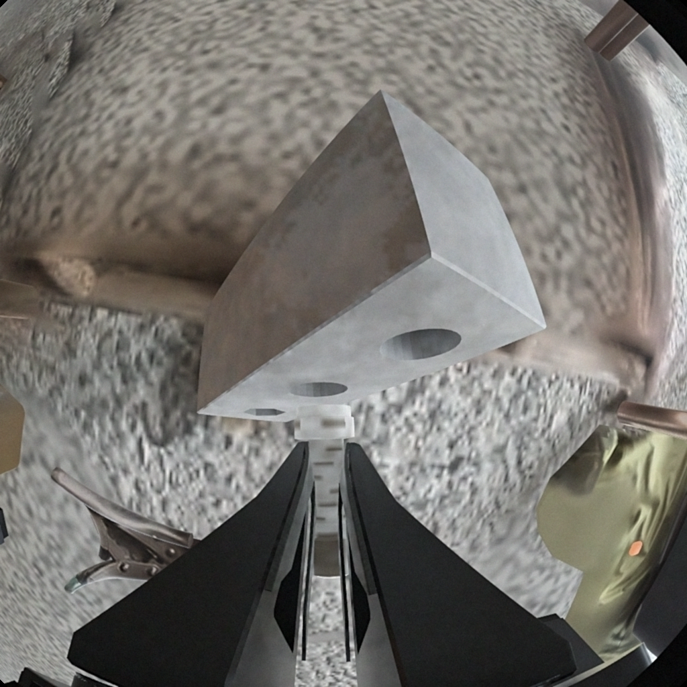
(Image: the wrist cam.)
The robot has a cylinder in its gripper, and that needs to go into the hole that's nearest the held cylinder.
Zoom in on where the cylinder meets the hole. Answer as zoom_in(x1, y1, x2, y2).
zoom_in(140, 290, 500, 650)
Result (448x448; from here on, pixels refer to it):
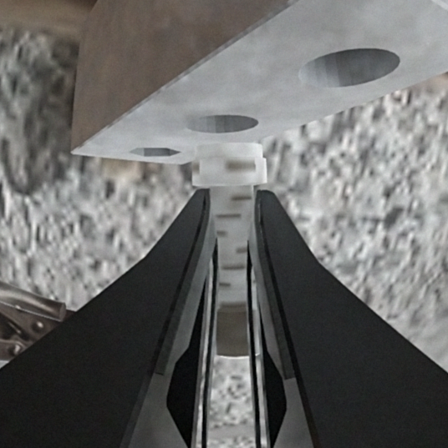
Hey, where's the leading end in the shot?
(228, 145)
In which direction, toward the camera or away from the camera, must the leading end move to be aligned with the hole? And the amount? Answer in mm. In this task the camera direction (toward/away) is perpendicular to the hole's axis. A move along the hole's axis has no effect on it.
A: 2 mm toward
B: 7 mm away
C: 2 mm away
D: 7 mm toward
B
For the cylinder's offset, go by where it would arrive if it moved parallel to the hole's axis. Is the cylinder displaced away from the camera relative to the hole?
No
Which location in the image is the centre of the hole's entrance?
(221, 124)
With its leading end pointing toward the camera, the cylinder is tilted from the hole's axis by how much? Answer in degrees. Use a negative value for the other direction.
4
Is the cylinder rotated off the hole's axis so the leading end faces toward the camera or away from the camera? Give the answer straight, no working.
Toward
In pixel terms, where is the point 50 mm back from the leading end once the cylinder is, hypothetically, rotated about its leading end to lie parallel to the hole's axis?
(239, 340)
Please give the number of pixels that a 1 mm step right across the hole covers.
3.7
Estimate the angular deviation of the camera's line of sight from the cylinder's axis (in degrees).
83 degrees
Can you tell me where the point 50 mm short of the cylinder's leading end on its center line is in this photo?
(237, 336)
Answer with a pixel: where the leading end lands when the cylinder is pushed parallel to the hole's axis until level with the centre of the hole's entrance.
(227, 118)
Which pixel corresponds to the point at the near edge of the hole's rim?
(221, 114)
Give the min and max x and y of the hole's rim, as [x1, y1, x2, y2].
[184, 114, 258, 133]
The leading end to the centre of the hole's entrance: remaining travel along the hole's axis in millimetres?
7 mm
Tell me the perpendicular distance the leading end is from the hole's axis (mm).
7 mm
